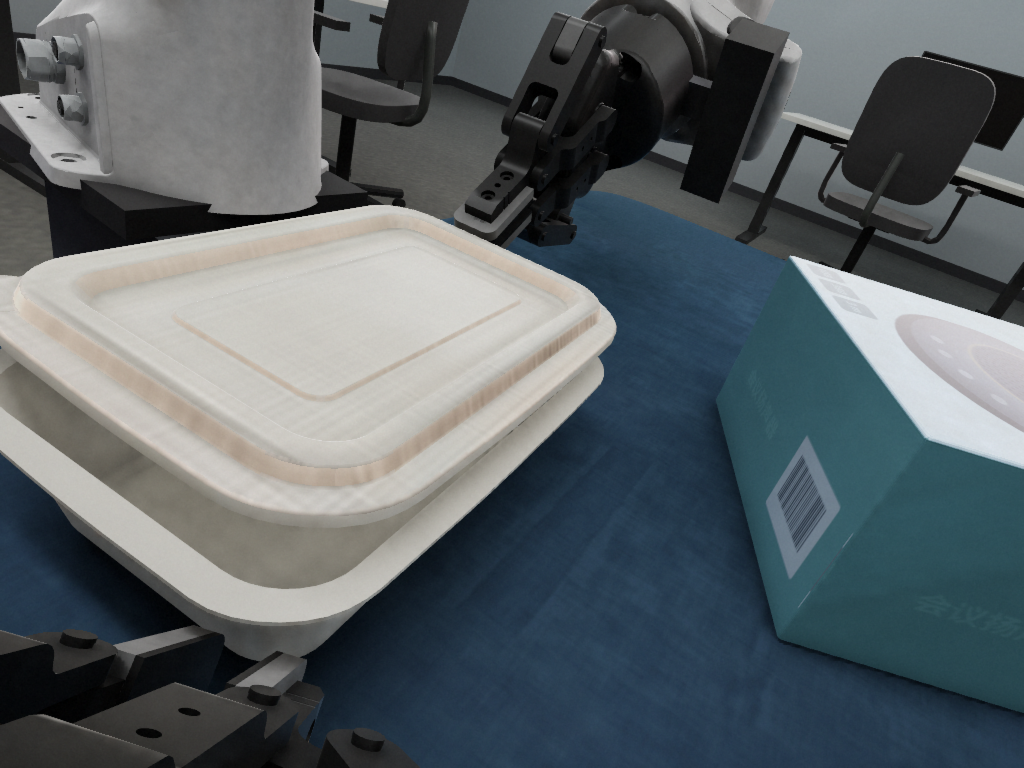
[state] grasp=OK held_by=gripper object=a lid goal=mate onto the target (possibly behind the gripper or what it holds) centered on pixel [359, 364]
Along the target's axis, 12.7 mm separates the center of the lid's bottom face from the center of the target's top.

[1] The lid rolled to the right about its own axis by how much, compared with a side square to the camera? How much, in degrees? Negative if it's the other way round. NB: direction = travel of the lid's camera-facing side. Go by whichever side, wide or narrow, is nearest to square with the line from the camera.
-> -35
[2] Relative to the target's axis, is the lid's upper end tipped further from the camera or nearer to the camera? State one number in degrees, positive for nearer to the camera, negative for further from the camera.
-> 0
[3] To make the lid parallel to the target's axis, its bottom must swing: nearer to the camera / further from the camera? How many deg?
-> 0°
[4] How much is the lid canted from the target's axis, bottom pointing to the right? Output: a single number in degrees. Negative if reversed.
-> -1
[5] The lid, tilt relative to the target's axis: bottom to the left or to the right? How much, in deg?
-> 1° left
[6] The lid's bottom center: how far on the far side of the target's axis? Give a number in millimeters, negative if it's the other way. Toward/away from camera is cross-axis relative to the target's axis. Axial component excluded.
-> 12.8
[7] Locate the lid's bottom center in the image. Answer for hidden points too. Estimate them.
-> (376, 314)
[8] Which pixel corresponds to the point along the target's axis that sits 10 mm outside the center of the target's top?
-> (363, 338)
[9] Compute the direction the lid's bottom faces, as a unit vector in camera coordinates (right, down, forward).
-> [-0.27, 0.83, 0.50]
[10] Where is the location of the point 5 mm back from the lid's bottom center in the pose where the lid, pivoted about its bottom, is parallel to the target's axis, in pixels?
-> (378, 301)
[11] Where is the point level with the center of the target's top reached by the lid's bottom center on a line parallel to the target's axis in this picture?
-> (371, 347)
